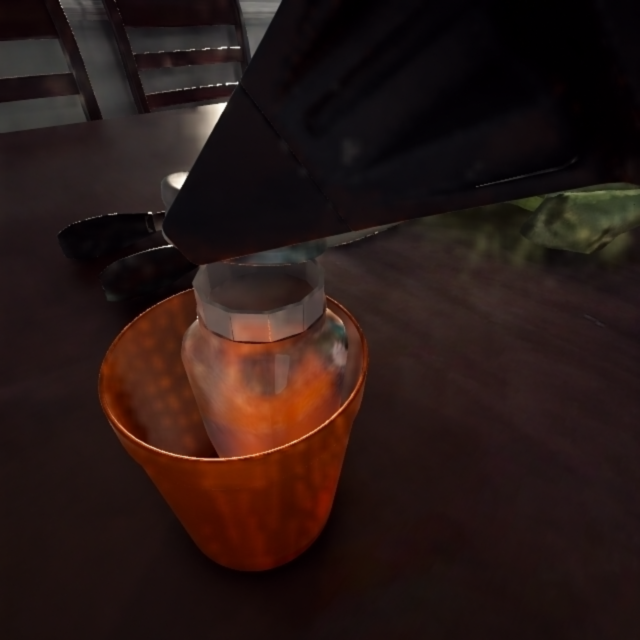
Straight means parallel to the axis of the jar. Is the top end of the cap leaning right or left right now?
Right

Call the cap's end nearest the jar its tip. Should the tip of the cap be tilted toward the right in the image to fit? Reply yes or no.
yes

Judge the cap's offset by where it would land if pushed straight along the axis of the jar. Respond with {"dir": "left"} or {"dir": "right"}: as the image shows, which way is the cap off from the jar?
{"dir": "left"}

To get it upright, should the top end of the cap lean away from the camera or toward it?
toward

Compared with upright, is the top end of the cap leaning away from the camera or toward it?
away

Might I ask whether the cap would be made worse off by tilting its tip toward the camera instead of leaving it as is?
Yes

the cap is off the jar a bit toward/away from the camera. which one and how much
away, 3 mm
